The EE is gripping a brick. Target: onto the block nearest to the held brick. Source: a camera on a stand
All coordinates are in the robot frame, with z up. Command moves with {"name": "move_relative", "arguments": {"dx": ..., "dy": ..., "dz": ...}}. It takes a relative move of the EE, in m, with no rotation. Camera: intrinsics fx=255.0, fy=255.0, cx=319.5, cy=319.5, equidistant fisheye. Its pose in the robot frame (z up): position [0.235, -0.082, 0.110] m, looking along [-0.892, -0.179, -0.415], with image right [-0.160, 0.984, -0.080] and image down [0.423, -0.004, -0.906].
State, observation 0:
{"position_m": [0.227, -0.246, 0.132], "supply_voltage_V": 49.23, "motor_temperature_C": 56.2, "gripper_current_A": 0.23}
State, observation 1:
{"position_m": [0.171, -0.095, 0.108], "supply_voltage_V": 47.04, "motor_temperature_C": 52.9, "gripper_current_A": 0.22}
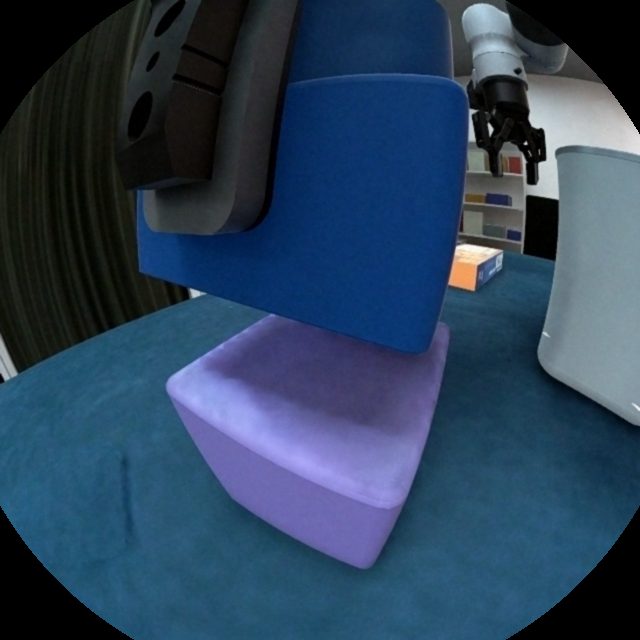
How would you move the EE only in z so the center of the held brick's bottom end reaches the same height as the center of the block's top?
{"name": "move_relative", "arguments": {"dx": 0.000, "dy": 0.000, "dz": -0.024}}

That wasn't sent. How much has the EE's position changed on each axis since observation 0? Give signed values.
[-0.056, 0.151, -0.024]

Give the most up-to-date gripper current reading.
0.22 A
